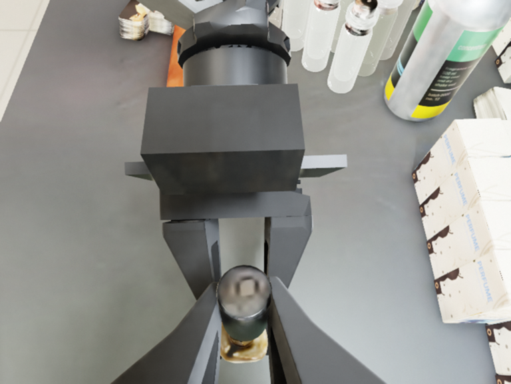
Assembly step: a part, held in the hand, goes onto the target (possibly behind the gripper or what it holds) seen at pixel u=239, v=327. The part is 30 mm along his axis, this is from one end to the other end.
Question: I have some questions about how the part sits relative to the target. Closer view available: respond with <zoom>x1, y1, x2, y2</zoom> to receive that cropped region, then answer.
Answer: <zoom>200, 280, 300, 380</zoom>
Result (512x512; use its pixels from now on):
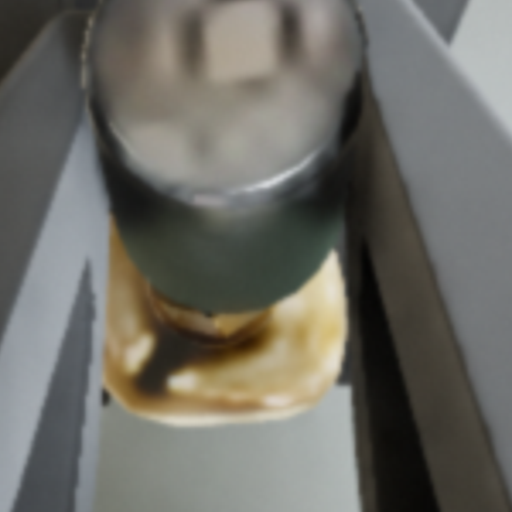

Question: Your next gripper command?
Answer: Swing the part's back end 7 deg toward the bottom of the picture, pivoting on its bottom. Shift the part 3 mm to the left. Then push it straight on.

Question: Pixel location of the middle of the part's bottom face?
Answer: [229, 193]

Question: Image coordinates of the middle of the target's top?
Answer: [203, 241]

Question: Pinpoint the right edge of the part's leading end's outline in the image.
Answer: [346, 194]

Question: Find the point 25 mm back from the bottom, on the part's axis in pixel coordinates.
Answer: [227, 80]

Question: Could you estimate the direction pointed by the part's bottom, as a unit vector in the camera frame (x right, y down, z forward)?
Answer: [-0.02, 0.55, 0.83]

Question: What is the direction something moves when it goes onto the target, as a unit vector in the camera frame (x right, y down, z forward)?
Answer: [-0.01, 0.45, 0.89]

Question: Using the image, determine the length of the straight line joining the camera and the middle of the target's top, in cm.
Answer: 16.3 cm

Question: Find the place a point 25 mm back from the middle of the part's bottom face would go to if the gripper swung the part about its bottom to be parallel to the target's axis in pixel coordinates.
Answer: [220, 132]

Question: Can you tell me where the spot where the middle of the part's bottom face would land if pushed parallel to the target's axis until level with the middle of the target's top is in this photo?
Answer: [237, 247]
